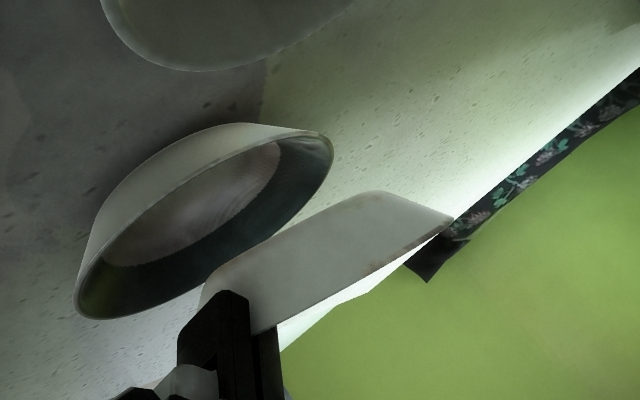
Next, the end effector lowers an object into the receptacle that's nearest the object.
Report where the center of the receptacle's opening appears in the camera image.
[214, 230]
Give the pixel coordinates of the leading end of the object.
[290, 230]
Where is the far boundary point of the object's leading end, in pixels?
[290, 232]
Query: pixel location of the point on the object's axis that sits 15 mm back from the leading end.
[313, 274]
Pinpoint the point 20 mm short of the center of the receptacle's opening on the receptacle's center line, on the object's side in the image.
[250, 283]
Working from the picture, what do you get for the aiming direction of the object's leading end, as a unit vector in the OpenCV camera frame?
[-0.47, -0.88, 0.05]
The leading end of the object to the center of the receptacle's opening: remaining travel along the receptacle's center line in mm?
13.6 mm
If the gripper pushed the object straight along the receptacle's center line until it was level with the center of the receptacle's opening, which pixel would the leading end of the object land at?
[265, 195]
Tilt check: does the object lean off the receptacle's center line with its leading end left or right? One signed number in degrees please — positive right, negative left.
7
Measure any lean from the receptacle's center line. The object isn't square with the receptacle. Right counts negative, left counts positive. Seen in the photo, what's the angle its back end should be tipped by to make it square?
-7°
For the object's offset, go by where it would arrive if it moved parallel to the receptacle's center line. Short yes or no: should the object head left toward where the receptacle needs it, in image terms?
Yes
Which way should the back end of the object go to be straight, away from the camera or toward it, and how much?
Toward the camera, 13 degrees.
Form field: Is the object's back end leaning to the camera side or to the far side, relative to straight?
The back end leans 13° to the far side.
